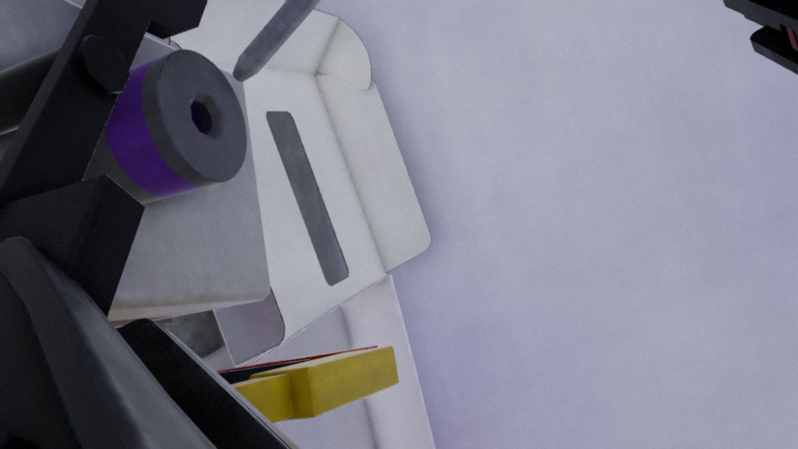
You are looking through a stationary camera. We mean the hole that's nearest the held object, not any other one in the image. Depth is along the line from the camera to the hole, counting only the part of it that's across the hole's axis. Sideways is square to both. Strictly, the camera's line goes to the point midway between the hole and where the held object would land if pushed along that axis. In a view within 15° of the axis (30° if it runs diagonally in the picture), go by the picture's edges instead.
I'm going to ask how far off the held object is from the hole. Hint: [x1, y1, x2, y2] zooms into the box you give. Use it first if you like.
[160, 0, 340, 180]
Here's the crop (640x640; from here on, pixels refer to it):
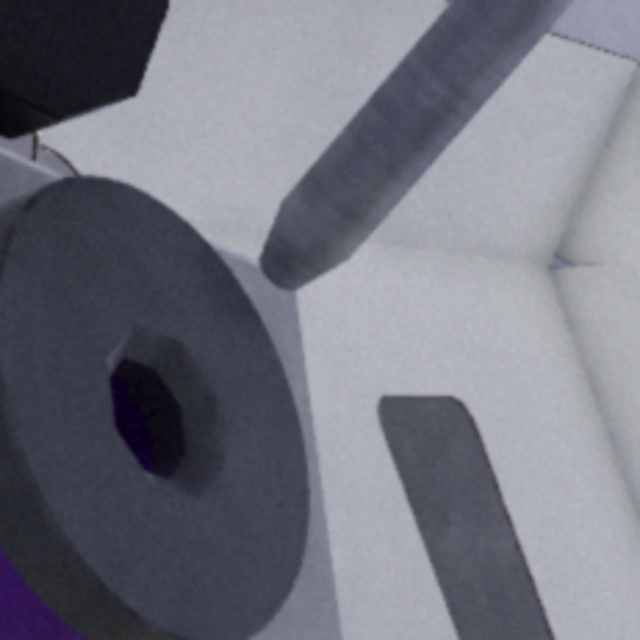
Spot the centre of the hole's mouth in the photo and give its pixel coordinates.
[167, 412]
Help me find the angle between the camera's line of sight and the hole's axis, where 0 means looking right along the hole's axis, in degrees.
56
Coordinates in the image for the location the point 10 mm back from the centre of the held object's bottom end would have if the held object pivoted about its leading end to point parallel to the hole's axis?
[416, 229]
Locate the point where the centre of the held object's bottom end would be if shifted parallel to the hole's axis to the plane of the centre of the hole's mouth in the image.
[202, 302]
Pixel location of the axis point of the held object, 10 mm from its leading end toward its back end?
[380, 155]
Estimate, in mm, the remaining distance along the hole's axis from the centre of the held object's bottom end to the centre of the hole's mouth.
5.3 mm
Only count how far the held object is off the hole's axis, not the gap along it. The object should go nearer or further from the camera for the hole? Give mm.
Nearer, 7.6 mm.
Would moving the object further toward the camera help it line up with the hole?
Yes
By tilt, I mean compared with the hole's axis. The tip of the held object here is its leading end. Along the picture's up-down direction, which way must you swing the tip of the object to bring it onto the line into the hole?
Upward
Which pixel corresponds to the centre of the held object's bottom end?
[274, 277]
